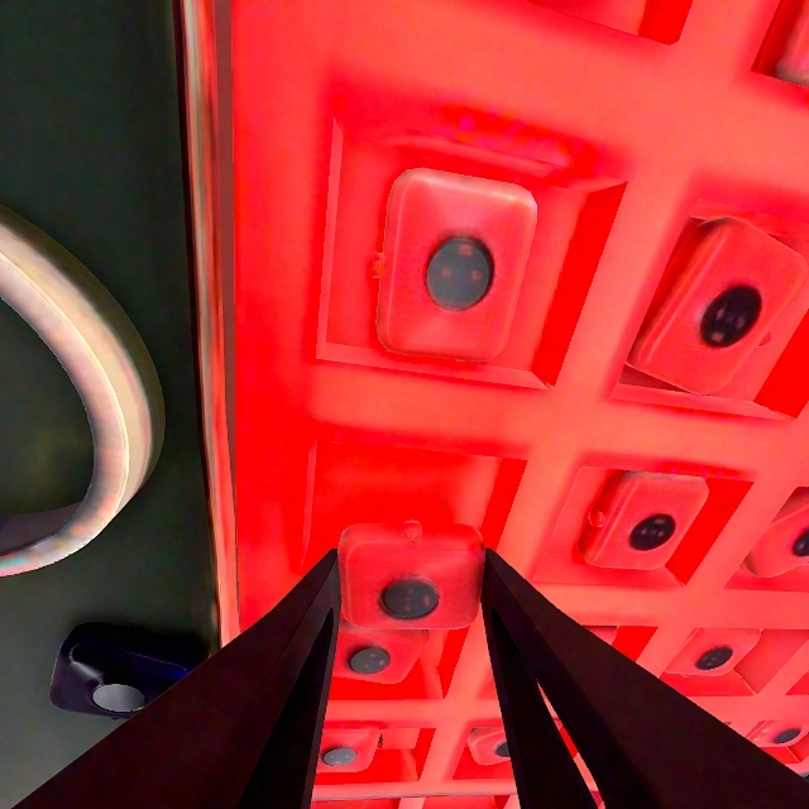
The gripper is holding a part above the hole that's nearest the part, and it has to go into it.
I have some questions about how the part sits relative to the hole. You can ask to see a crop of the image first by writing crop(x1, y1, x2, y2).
crop(250, 429, 630, 809)
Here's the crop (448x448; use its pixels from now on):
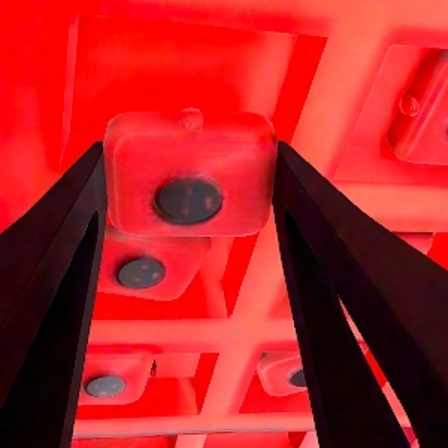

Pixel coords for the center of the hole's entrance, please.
(187, 105)

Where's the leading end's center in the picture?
(189, 162)

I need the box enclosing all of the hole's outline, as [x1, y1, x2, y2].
[58, 10, 329, 178]

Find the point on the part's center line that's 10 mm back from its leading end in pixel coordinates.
(190, 196)

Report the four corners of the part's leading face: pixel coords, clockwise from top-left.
(105, 107), (276, 108), (264, 211), (112, 210)

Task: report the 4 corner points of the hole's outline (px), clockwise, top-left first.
(69, 10), (329, 36), (278, 178), (58, 169)

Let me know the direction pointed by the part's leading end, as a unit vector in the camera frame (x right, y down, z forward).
[0.00, -0.37, 0.93]

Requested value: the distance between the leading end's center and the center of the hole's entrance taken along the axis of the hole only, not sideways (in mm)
5

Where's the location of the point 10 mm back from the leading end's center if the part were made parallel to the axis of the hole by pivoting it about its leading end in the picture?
(194, 197)

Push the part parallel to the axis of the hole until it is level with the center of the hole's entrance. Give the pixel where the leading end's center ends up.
(187, 147)

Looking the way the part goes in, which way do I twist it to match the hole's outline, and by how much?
Clockwise, 9°

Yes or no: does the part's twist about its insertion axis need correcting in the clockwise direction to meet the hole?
Yes

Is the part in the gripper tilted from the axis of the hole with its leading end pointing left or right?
right

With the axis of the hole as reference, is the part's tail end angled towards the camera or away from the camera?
towards

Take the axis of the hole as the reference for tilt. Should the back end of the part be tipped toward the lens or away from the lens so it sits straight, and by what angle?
Away from the lens, 3°

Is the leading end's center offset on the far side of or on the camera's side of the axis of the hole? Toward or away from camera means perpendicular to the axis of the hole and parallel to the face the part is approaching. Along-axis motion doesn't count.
far side

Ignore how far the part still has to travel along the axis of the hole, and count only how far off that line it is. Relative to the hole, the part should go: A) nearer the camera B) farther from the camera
A

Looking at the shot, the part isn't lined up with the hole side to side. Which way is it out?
Left
